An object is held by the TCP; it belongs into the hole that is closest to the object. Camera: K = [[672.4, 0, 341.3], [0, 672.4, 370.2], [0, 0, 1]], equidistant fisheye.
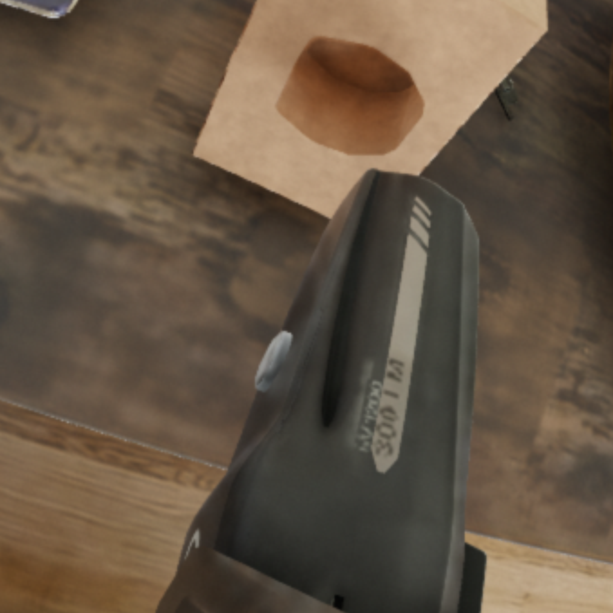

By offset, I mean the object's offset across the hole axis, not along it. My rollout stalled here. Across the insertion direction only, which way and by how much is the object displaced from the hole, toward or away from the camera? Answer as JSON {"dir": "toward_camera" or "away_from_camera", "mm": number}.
{"dir": "away_from_camera", "mm": 2}

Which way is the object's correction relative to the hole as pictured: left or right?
Left

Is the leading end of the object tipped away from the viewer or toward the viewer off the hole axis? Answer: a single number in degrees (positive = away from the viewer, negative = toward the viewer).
6

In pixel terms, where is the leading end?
(398, 224)

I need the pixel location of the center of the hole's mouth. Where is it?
(347, 100)

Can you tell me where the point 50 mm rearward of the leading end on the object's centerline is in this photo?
(350, 457)

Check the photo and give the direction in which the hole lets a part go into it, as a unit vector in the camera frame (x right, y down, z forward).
[0.21, -0.85, 0.48]

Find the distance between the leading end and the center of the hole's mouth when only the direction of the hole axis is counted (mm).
30 mm

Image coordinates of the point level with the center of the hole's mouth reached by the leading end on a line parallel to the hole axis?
(420, 126)

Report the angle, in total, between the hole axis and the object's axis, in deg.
6°
